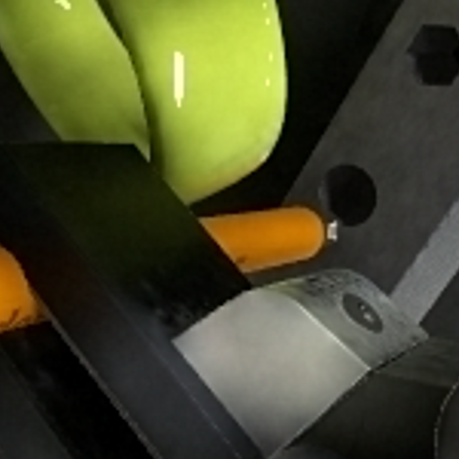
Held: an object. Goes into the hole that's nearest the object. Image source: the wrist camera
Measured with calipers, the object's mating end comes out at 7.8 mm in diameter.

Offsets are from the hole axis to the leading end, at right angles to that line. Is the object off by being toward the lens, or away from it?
Away from the lens, 3.5 mm.
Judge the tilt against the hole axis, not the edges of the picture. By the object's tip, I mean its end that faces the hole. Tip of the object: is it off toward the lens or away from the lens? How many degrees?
Away from the lens, 3.5°
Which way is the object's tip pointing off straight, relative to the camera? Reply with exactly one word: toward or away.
away
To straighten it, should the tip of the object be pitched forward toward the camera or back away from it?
The tip should be pitched forward toward the camera.
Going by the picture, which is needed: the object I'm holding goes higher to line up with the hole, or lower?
higher
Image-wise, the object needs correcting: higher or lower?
Higher
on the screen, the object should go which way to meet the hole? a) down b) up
b
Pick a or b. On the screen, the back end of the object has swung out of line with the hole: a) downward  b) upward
b
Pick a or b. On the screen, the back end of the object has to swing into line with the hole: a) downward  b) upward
a
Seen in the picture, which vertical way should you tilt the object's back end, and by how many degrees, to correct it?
Down, 4.4°
